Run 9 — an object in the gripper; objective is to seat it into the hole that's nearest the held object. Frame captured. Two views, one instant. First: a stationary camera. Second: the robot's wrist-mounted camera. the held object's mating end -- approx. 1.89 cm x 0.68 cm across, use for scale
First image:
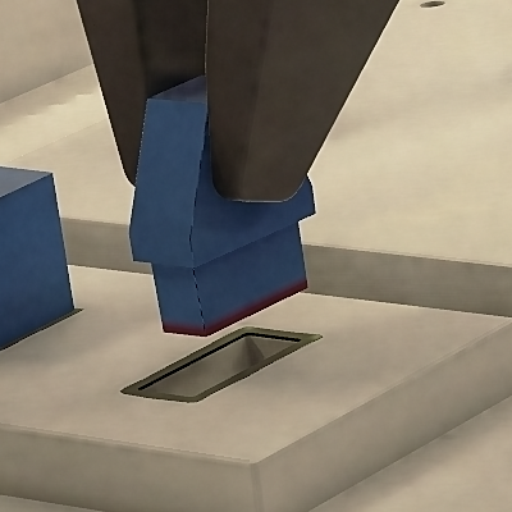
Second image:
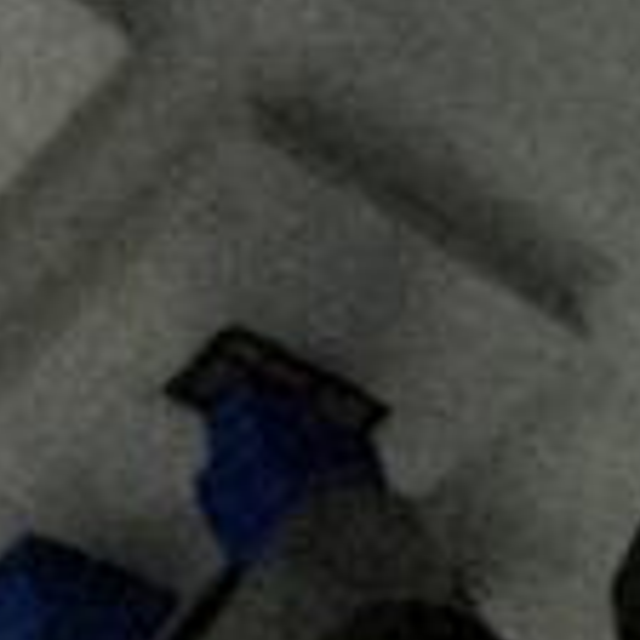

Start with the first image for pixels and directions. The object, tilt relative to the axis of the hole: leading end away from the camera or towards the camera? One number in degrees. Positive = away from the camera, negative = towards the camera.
-1
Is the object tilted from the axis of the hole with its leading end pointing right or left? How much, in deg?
Right, 1°
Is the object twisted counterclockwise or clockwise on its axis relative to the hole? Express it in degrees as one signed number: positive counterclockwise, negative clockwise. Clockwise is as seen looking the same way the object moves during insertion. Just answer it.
-1
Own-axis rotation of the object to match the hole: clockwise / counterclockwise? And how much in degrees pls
Counterclockwise, 1°
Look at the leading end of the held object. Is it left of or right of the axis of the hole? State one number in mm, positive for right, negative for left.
2.6
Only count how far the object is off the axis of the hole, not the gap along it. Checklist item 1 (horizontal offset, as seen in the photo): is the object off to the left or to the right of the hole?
Right
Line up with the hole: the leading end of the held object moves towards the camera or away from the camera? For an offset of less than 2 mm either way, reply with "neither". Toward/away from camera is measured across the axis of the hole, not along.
neither
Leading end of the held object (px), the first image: (235, 310)
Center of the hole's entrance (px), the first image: (220, 364)
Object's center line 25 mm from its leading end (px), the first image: (205, 100)
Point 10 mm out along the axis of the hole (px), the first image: (209, 281)
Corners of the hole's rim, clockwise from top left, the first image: (134, 389), (246, 331), (304, 339), (192, 397)
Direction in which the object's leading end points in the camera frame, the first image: [0.13, 0.96, 0.24]
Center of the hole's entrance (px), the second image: (280, 400)
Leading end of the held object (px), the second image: (290, 425)
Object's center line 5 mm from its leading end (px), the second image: (298, 460)
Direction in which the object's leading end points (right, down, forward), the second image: [-0.18, -0.68, 0.71]
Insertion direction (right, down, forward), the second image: [-0.19, -0.67, 0.71]
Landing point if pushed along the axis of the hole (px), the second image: (279, 384)
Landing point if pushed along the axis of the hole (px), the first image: (242, 360)
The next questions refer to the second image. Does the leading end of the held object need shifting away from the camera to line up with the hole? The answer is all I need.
Yes
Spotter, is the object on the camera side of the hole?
Yes
